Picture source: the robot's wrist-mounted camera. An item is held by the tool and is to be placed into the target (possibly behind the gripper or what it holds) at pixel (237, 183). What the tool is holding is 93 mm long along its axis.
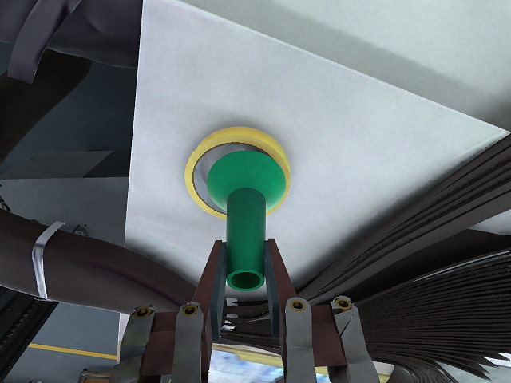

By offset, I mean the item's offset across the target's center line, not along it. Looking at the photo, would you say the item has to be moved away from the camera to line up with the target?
Yes

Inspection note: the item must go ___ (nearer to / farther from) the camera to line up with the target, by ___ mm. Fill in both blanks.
Farther from, 3.9 mm

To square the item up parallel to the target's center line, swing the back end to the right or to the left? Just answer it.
left

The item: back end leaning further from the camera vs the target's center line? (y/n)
yes

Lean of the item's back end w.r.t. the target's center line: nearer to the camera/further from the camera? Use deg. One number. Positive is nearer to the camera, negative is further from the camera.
-4
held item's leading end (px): (246, 185)
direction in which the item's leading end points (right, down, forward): [-0.02, -0.62, 0.79]
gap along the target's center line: 7.7 mm
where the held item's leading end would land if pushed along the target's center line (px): (246, 180)
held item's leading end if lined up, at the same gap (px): (237, 188)
